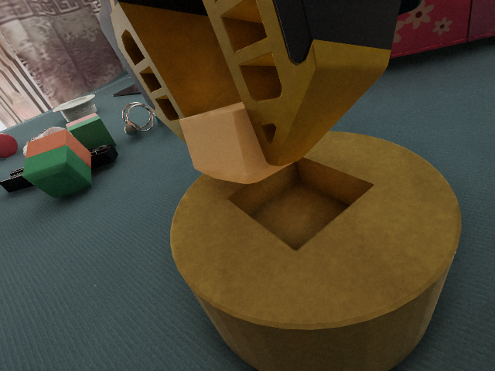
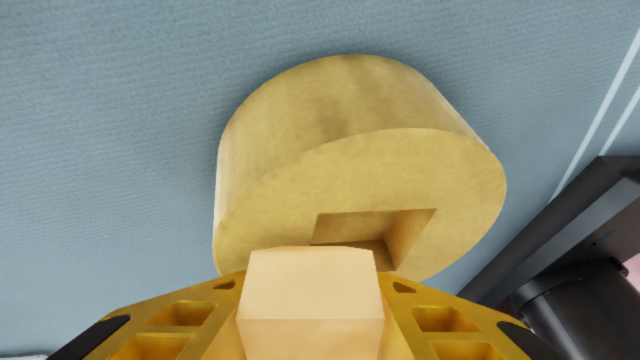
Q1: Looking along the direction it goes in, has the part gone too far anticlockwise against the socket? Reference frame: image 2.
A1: Yes
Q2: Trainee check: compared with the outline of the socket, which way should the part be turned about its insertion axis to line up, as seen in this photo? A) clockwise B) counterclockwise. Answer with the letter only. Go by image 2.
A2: A
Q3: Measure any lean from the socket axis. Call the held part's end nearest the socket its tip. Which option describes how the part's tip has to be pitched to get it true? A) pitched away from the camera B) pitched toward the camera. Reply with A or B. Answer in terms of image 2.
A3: B
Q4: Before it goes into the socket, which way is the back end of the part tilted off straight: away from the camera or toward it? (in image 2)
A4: The back end is tilted 13° toward the camera.
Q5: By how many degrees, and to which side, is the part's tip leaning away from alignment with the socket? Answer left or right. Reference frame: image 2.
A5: 8 degrees, right
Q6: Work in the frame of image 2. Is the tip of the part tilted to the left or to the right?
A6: The tip is tilted to the right.
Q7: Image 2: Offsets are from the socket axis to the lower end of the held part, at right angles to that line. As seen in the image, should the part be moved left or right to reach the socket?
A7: Right
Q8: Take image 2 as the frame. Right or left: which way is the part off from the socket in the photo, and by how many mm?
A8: Left, 18 mm
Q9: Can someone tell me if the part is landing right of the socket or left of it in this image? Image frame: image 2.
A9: It's landing left of it.
